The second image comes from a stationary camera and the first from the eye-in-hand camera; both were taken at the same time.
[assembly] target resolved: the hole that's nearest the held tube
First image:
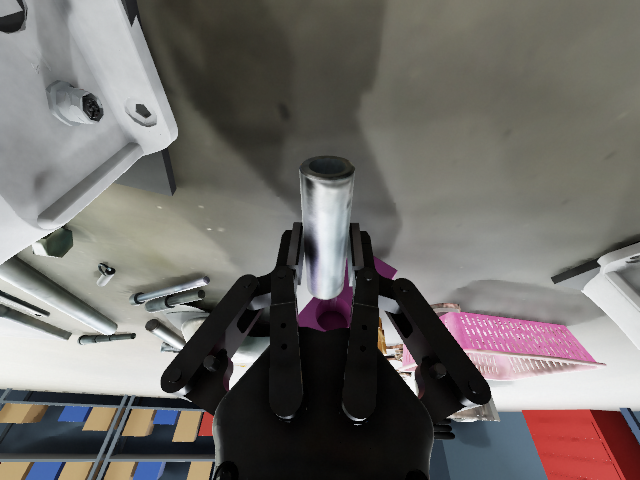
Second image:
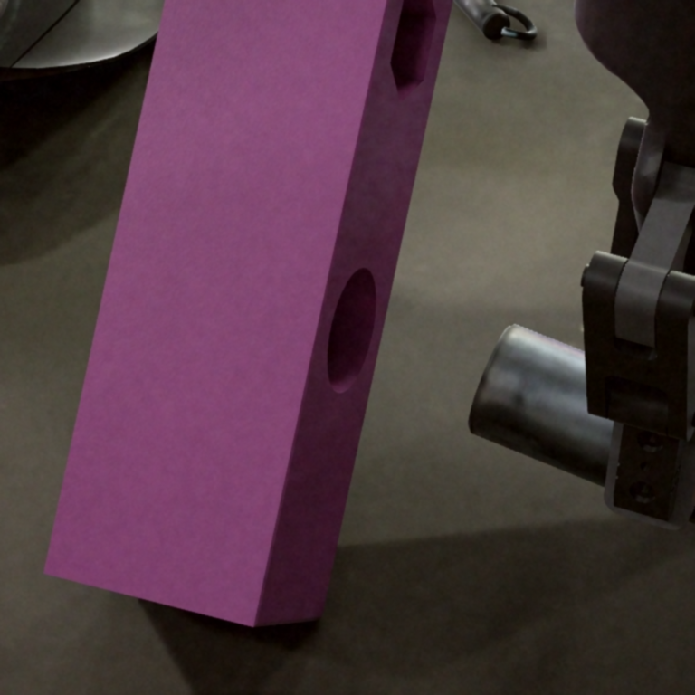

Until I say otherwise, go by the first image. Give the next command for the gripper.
Tilt the held tube's back end 12 degrees closer to the camera, pivoting on its leading end. Move the held tube 9.3 mm right and 11.2 mm closer to the camera. Then push it straight in.
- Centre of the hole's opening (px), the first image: (333, 313)
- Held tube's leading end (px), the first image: (324, 284)
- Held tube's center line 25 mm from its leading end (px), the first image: (325, 263)
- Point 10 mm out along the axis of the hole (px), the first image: (334, 309)
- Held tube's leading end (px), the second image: (489, 377)
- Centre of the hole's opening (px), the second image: (352, 330)
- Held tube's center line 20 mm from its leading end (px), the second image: (561, 406)
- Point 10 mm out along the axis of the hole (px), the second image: (388, 338)
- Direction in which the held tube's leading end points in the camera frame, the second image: [-0.91, -0.37, 0.19]
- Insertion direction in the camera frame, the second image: [-0.92, -0.20, 0.33]
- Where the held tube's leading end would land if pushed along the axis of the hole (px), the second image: (365, 350)
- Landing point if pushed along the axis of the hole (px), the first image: (324, 301)
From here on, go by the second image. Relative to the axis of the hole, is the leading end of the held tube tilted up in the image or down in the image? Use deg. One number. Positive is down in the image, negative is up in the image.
-10
